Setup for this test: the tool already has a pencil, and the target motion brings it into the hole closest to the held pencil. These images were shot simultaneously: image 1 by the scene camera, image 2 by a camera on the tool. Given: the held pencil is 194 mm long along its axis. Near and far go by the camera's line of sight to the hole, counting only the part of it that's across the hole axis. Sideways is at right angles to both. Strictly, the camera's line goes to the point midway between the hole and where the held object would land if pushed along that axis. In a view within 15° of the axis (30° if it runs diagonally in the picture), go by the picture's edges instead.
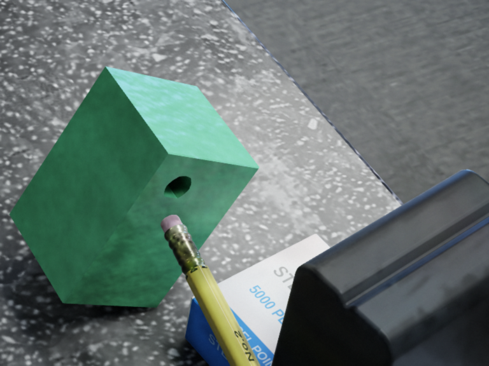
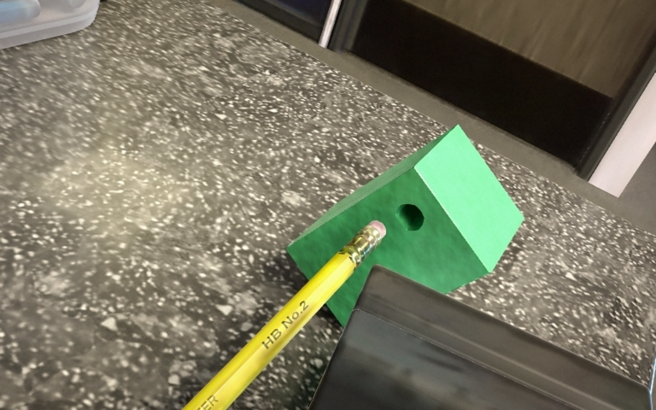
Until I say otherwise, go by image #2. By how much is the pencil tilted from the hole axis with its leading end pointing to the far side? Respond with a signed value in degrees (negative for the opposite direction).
-9.2
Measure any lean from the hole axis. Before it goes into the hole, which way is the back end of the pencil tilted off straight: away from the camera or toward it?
The back end is tilted 9.2° away from the camera.
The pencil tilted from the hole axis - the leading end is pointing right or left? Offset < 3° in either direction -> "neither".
neither
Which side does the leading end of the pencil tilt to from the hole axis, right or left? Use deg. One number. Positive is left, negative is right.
-0.1
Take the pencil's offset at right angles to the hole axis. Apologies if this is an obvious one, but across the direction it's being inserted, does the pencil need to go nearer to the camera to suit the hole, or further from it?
nearer
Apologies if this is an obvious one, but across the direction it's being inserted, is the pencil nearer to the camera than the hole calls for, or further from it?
further
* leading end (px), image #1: (168, 219)
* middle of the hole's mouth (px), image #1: (177, 187)
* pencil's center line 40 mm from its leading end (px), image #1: (224, 327)
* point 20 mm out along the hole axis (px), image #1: (209, 232)
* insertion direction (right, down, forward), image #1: [-0.50, -0.66, 0.55]
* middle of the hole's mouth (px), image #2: (409, 217)
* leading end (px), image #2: (378, 227)
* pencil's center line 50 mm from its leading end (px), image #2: (287, 322)
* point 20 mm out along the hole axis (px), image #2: (384, 245)
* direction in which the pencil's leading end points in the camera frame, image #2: [0.54, -0.49, 0.68]
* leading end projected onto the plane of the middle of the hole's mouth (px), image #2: (387, 218)
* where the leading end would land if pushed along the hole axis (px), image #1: (157, 203)
